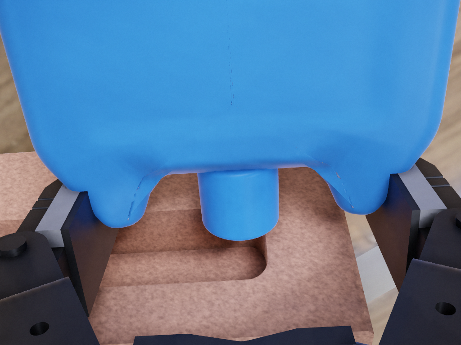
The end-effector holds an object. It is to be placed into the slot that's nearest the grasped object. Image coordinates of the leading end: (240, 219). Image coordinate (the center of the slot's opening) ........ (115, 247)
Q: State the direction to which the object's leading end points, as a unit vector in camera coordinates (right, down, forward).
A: [0.06, 0.86, 0.51]

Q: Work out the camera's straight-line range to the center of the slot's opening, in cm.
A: 14.7 cm

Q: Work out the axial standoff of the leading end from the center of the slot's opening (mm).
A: 9

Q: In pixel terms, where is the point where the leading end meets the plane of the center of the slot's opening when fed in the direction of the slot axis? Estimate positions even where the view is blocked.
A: (242, 242)

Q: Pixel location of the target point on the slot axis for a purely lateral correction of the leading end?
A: (107, 225)

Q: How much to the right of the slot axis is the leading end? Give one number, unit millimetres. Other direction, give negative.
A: 33

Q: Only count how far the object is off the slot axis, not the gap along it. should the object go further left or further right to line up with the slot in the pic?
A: further left

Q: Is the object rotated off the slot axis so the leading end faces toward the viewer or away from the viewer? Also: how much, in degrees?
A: 11.2° toward

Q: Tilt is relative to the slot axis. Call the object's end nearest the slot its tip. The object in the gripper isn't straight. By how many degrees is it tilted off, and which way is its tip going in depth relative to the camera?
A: 11.2°, tip toward the camera

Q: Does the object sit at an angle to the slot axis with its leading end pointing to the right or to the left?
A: left
